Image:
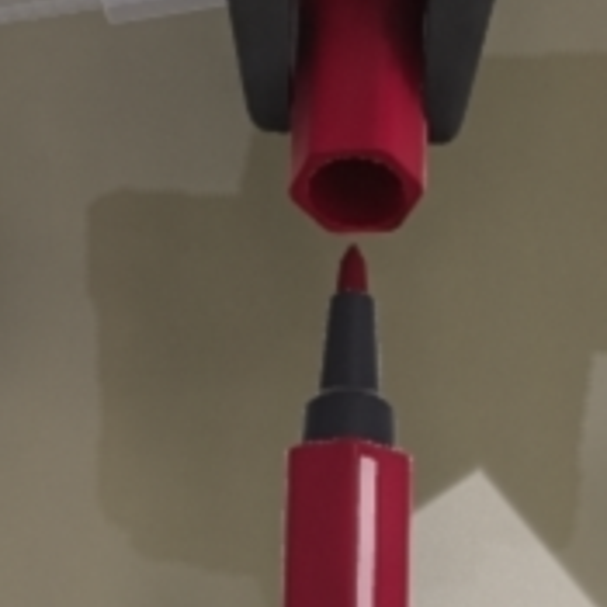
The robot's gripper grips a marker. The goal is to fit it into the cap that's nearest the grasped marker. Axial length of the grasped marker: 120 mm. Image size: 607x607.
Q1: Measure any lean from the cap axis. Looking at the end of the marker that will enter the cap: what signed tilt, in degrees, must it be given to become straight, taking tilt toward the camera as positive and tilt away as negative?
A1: -10.9°
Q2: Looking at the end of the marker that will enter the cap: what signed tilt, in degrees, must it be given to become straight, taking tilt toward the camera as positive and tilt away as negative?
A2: -10.9°
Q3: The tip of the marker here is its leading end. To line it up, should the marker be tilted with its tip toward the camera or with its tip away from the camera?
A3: Tilt it 10.9° with its tip away from the camera.
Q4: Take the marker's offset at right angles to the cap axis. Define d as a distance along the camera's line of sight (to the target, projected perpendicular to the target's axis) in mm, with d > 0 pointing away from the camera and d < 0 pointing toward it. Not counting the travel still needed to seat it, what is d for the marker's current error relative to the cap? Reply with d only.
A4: -4
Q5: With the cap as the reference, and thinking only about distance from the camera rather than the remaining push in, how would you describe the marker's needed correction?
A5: Further from the camera
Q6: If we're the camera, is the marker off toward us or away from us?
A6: toward us
